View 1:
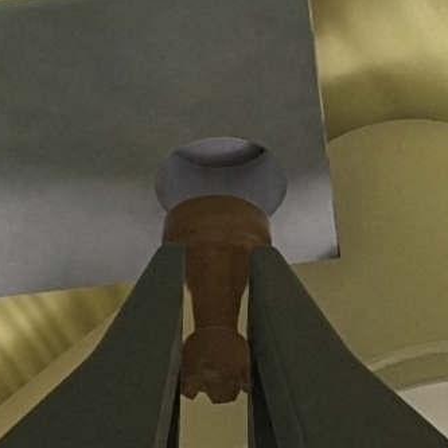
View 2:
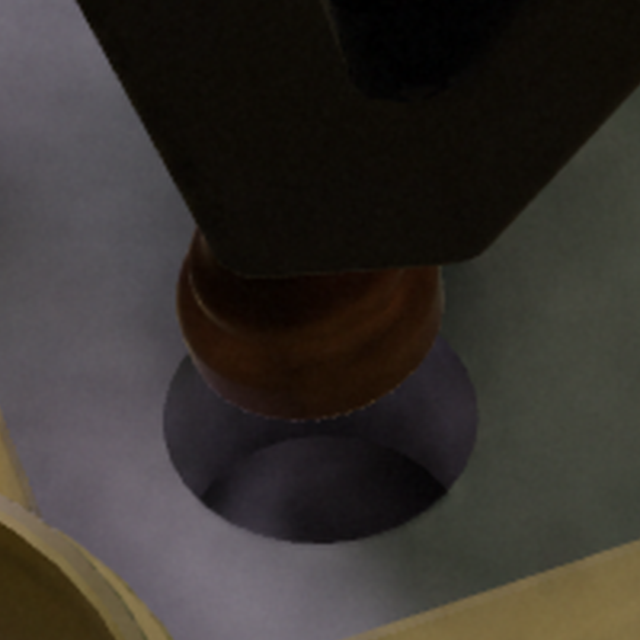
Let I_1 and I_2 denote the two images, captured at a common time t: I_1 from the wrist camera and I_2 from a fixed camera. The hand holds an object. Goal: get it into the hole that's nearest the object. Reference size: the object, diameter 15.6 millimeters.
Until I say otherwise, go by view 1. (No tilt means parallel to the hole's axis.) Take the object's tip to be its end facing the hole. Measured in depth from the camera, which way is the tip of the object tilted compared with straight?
Toward the camera
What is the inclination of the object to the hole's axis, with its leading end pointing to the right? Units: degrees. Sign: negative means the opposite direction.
1
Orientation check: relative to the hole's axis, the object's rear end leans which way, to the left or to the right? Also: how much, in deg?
left, 1°
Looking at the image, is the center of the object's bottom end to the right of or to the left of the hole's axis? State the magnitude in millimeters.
left, 1 mm
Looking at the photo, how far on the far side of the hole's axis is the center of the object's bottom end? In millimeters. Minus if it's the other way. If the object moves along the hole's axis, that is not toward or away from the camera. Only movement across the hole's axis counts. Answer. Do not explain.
0
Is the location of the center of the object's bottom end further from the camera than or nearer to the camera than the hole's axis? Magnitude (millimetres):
0 mm
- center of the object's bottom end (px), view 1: [216, 225]
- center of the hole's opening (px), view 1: [221, 186]
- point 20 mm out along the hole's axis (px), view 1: [223, 291]
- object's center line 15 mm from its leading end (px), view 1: [216, 319]
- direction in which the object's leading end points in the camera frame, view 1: [0.00, -0.72, 0.69]
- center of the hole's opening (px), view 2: [320, 414]
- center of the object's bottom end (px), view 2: [316, 319]
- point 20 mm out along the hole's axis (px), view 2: [312, 181]
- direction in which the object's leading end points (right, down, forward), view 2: [0.19, 0.46, 0.87]
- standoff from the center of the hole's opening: 8 mm
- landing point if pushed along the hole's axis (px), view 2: [319, 404]
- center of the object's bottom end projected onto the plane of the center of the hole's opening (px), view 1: [215, 186]
